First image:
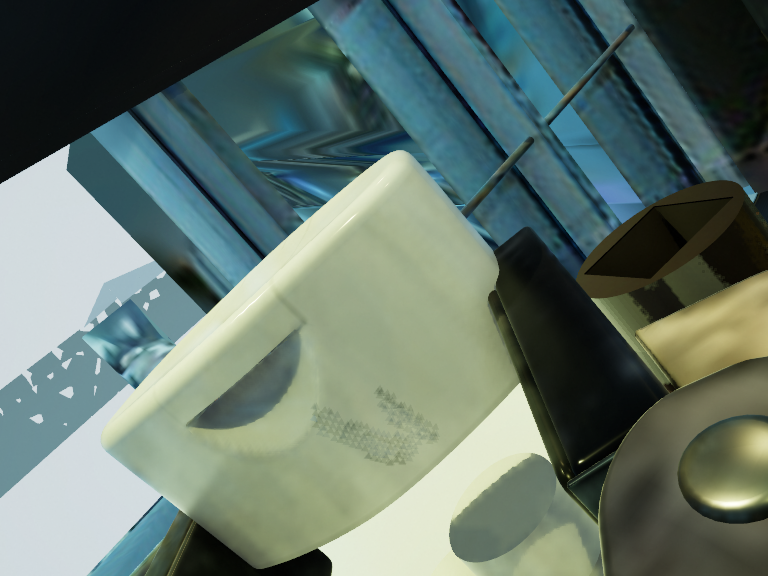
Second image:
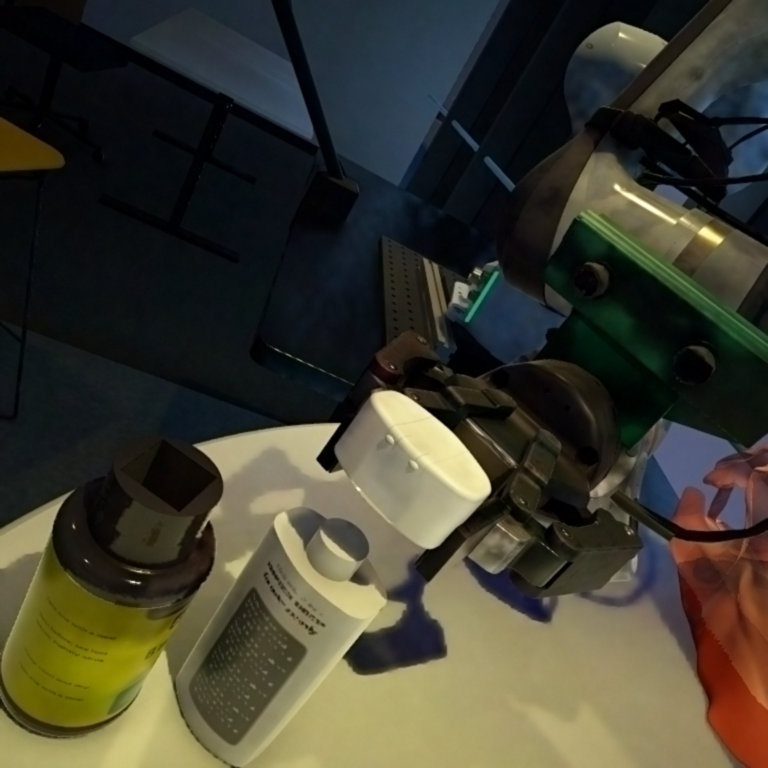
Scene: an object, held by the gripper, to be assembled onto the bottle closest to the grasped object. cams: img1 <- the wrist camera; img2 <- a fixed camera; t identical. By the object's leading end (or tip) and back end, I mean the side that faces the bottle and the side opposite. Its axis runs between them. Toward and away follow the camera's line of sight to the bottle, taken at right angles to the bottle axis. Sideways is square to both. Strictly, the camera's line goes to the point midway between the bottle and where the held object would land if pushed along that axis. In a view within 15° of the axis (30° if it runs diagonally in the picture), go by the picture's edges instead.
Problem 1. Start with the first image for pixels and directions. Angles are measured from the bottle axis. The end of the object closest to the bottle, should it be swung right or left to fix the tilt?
It should be swung left.

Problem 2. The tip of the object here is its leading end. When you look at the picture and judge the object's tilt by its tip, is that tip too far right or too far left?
The tip is too far right.

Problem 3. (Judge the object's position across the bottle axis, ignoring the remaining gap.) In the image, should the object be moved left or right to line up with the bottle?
Right

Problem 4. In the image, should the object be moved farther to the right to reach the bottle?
Yes

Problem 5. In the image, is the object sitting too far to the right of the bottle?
No

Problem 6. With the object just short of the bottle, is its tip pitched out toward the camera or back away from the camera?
Back away from the camera

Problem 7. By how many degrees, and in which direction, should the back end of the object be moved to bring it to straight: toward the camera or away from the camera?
3.4°, away from the camera

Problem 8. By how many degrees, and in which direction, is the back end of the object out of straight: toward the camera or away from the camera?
3.4°, toward the camera

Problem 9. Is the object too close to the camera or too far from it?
Too close

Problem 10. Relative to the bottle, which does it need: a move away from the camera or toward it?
away
